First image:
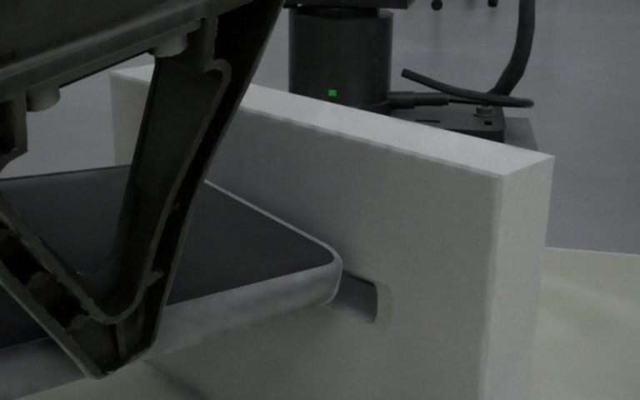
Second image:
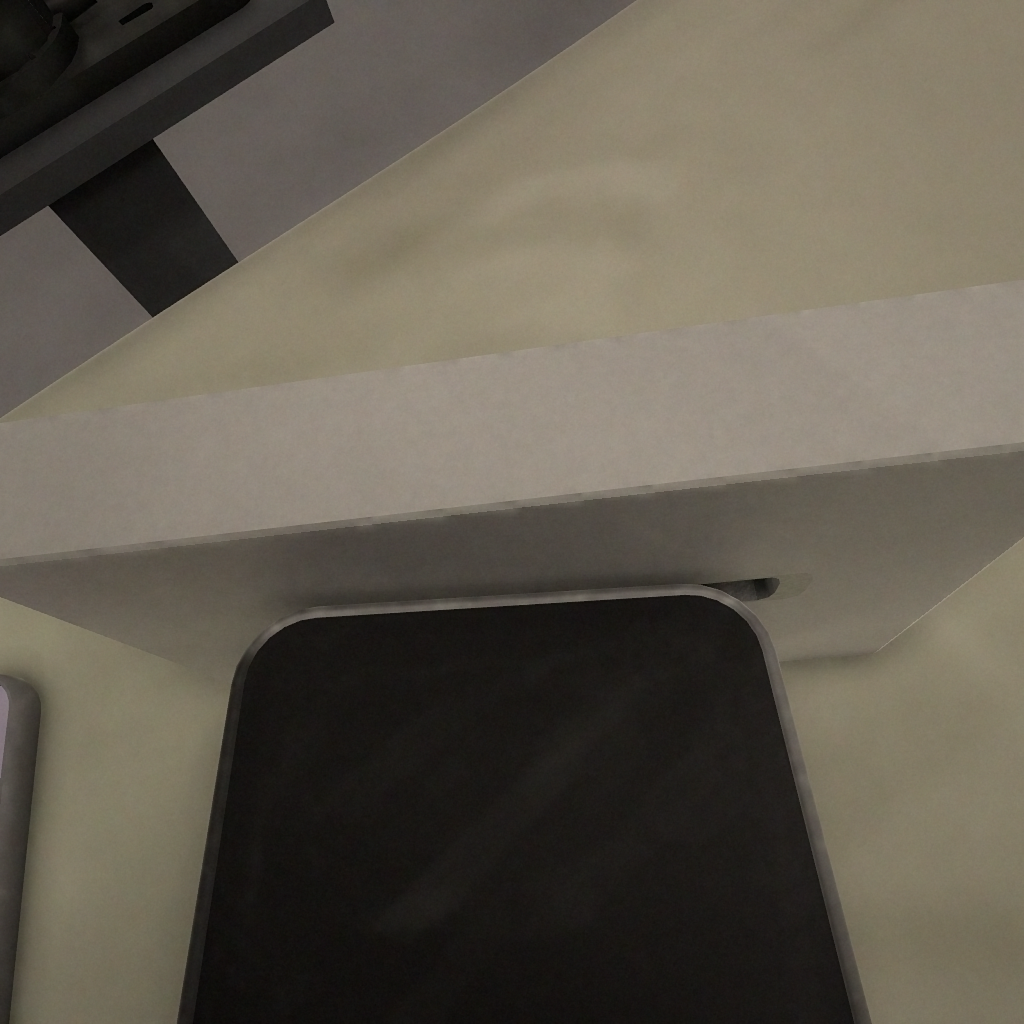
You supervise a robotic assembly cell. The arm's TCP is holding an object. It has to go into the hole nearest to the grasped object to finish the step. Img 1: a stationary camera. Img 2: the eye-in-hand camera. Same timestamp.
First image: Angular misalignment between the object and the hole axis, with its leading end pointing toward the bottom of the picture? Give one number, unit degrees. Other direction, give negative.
6

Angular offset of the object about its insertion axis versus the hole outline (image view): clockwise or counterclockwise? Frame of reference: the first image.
clockwise

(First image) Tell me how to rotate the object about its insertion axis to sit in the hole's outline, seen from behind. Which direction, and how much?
Counterclockwise, 7 degrees

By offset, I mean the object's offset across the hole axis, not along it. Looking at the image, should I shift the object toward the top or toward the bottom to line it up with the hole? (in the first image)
Shift it toward the bottom of the image.

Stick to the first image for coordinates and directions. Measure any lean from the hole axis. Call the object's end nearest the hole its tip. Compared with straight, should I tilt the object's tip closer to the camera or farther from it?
Closer to the camera.

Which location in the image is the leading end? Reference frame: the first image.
(254, 222)

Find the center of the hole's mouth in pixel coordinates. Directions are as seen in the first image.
(269, 261)

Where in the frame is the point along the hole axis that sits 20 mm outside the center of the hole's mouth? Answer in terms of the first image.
(212, 282)

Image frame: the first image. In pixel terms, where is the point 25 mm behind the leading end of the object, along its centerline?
(182, 236)

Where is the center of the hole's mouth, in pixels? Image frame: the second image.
(536, 610)

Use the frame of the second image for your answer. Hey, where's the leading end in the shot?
(501, 603)

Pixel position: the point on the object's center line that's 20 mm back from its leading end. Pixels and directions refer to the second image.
(507, 738)

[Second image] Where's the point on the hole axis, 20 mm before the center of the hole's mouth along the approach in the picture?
(544, 737)

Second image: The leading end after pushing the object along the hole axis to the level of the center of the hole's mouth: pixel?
(500, 593)

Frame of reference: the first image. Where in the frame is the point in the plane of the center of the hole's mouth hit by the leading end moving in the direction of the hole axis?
(258, 220)
